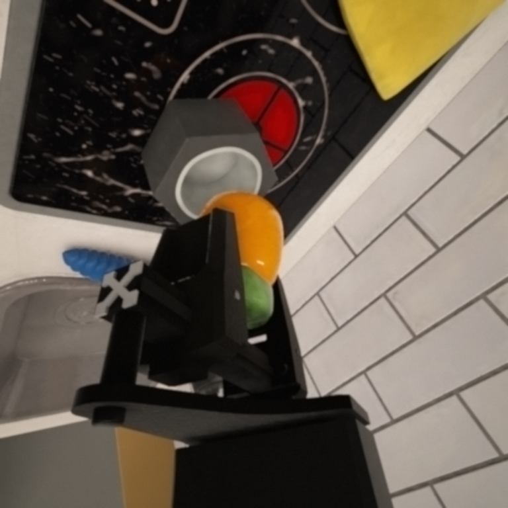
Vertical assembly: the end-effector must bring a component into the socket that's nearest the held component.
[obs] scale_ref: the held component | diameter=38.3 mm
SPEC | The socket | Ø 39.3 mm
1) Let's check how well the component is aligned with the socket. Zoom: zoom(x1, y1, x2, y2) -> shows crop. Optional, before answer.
zoom(120, 70, 320, 270)
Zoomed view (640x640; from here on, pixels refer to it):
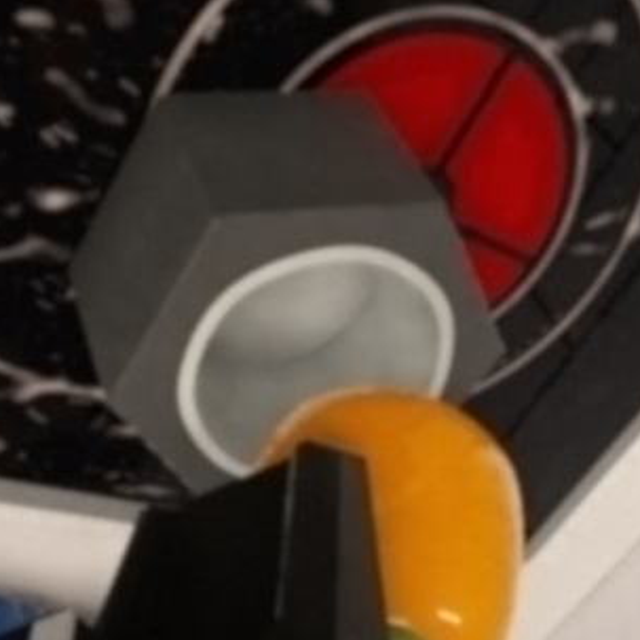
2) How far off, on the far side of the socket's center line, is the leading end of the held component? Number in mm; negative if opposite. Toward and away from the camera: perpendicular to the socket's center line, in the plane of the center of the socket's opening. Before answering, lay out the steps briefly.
Leading end at (391, 456), socket at (321, 376)
Gap along the axis ≈ 22.3 mm
Pushed straight in, it lands at (339, 355)
Its miss has a component of 10.4 px towards the camera
Scale that way ≈ 5.06 px/mm
Offset = 10.4 / 5.06 = 2.1 mm
=> -2.1
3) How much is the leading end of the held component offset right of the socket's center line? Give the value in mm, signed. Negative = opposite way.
3.8
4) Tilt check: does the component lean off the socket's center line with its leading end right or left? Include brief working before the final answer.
Leading end at (391, 456)
10 mm back along its center line: (381, 516)
If it were straight, that would be at (417, 508)
The difference has a component of 36.3 px left
At about 7.62 px/mm, that's 36.3 / 7.62 = 4.8 mm
Its back end leans asin(4.8 / 10) = 29° that way, so its leading end points right
=> right
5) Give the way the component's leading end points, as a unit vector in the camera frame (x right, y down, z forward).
[0.11, -0.85, 0.52]
